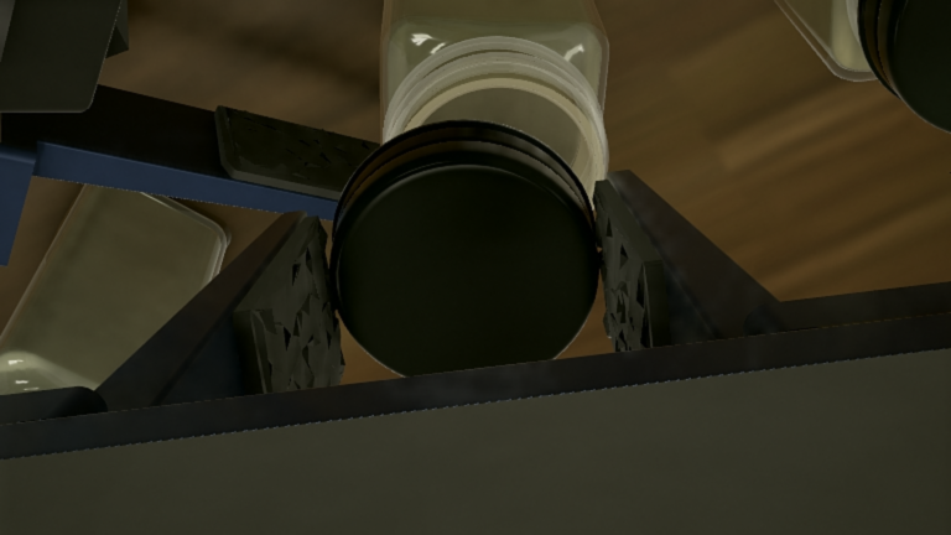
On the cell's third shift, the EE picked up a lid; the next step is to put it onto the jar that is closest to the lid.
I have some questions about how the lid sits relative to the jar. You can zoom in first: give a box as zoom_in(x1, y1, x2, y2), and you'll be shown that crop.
zoom_in(220, 0, 740, 520)
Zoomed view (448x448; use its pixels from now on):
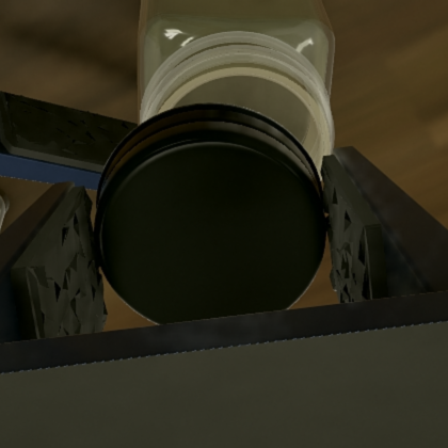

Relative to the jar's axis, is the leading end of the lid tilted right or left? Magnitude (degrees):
1° right

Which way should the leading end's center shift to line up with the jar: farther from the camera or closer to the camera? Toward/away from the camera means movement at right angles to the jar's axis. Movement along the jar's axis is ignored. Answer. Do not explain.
Closer

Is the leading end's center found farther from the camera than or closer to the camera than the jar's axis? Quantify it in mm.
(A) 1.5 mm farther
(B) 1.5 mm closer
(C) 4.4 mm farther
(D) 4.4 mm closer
C

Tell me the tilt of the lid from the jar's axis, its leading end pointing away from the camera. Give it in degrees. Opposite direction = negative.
+5

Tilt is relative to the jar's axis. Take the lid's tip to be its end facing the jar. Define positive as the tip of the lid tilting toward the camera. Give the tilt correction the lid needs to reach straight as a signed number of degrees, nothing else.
5

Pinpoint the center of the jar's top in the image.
(239, 152)

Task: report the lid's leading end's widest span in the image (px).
226

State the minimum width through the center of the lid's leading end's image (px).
202

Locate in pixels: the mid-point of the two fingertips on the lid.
(212, 238)

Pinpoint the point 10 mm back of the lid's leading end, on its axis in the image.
(210, 234)

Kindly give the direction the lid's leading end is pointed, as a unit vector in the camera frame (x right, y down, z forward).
[-0.01, -0.47, 0.88]

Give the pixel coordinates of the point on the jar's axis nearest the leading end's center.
(242, 185)

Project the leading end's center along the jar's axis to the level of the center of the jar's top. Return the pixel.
(208, 175)

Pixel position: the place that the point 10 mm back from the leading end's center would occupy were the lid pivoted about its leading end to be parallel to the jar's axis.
(211, 239)
